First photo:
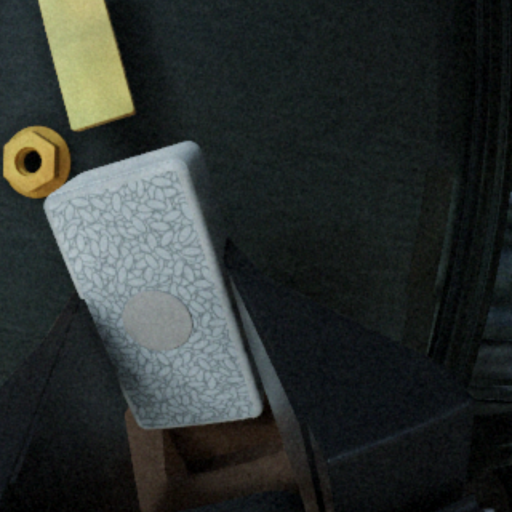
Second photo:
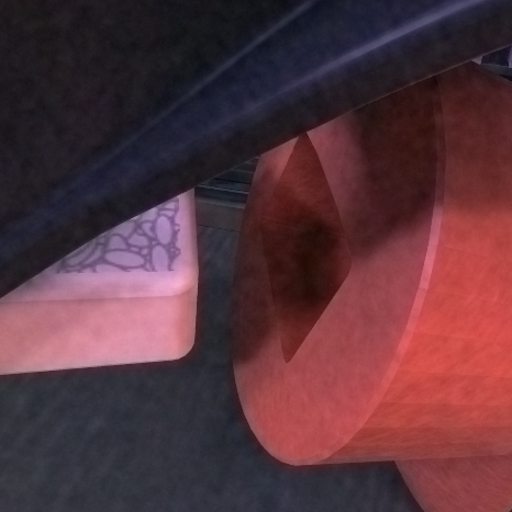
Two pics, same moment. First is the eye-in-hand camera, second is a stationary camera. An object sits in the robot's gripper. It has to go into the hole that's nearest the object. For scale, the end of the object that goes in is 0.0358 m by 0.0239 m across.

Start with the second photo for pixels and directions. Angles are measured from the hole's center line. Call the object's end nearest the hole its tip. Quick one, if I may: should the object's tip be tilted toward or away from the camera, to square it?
Away
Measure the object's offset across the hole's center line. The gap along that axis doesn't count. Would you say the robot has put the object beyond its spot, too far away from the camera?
Yes
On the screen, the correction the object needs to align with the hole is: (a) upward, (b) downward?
(a) upward
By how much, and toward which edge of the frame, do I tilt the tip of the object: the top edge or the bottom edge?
12° toward the bottom edge
